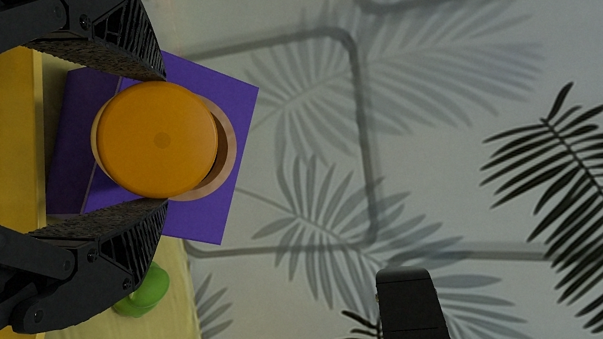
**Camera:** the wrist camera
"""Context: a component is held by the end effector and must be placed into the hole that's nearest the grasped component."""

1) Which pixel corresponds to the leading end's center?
[146, 139]
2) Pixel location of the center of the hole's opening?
[184, 146]
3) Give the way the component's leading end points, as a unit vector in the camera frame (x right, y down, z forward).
[-0.52, -0.07, 0.85]
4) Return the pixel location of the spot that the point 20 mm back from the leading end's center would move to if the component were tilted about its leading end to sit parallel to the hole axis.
[152, 136]
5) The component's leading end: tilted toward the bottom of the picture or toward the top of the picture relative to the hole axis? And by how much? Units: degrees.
4° up
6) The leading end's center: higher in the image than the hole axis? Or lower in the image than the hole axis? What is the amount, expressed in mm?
1.3 mm higher
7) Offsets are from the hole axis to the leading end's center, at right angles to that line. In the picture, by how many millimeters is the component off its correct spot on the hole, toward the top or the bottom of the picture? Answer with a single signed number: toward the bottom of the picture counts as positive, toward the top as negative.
-1.3 mm
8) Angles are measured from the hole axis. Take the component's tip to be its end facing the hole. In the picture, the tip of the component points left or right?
left
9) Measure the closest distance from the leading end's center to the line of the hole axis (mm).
26.1
